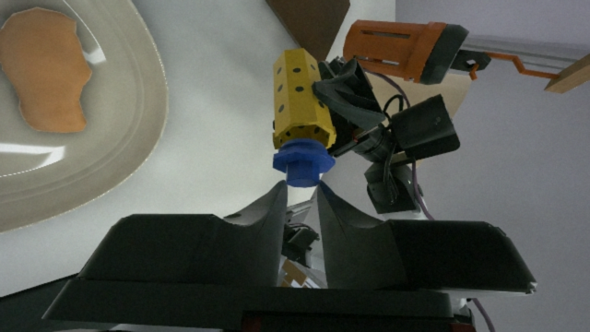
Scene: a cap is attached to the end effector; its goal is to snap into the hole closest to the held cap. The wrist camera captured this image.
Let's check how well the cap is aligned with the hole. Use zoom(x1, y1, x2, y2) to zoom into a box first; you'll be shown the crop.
zoom(250, 90, 350, 190)
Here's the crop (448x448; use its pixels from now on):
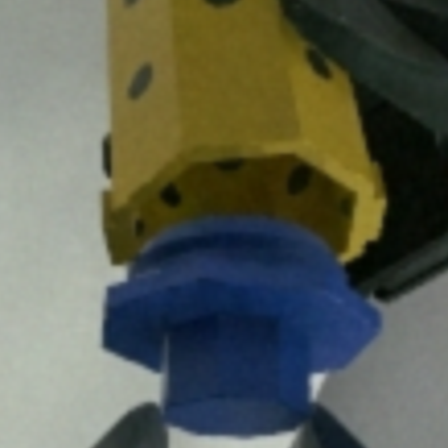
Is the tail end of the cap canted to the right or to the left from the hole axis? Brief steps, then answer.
Leading end at (236, 263)
20 mm back along its center line: (234, 368)
If it were straight, that would be at (248, 360)
The difference has a component of 14.8 px to the left
At about 5.9 px/mm, that's 14.8 / 5.9 = 2.5 mm
Its tail end leans asin(2.5 / 20) = 7° that way, so its leading end points to the right
Final answer: left
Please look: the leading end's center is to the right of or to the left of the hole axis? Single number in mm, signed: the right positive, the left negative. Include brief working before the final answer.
Leading end at (236, 263), hole at (243, 234)
Gap along the axis ≈ 6.1 mm
Pushed straight in, it lands at (233, 235)
Its miss has a component of 10.8 px to the left
Scale that way ≈ 5.43 px/mm
Offset = 10.8 / 5.43 = 2.0 mm
Final answer: -2.0
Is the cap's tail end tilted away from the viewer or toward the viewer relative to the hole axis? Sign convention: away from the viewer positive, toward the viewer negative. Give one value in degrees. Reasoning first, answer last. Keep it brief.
Leading end at (236, 263)
20 mm back along its center line: (234, 368)
If it were straight, that would be at (248, 360)
The difference has a component of 8.5 px away from the viewer
At about 2.82 px/mm, that's 8.5 / 2.82 = 3.0 mm
Its tail end leans asin(3.0 / 20) = 9° that way, so its leading end points toward the viewer
Final answer: 9
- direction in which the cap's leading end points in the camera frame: [0.03, -0.93, 0.36]
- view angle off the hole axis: 53 degrees
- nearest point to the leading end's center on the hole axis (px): (247, 261)
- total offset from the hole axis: 2.0 mm
